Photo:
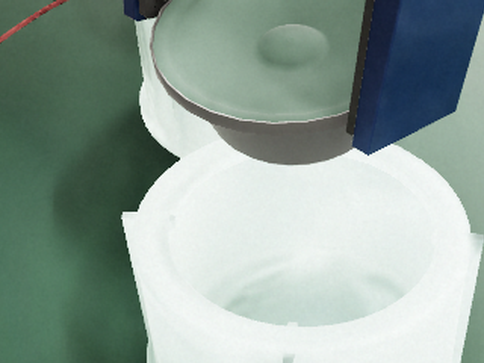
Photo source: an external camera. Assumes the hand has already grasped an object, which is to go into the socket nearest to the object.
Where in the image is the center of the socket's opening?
[304, 224]
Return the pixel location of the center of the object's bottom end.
[298, 113]
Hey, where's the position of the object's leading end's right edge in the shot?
[380, 109]
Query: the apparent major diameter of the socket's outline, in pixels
268
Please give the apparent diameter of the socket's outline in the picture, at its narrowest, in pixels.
181
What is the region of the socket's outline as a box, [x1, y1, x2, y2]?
[168, 142, 436, 323]
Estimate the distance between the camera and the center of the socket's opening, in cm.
17.2 cm
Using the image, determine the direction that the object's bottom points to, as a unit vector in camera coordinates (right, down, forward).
[0.00, 0.56, 0.83]
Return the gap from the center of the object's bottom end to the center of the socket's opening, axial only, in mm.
4.1
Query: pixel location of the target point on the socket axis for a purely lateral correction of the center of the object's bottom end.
[303, 208]
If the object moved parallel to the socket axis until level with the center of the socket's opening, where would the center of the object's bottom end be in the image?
[299, 129]
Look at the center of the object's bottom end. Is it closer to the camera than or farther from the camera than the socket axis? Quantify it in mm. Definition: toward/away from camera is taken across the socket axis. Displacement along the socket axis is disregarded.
28.9 mm farther
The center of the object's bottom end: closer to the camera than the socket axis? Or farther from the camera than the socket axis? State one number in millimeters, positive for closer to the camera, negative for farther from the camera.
-28.9
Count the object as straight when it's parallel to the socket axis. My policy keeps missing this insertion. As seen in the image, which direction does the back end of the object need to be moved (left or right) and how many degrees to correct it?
Right, 4 degrees
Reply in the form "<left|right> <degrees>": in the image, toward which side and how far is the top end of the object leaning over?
left 4
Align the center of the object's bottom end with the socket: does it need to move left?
no
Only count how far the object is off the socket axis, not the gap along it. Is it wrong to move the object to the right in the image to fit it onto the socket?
No
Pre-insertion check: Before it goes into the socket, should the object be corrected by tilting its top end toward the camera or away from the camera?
Its top end should be tilted 5° away from the camera.
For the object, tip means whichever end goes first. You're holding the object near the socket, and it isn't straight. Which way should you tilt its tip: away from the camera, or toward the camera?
toward
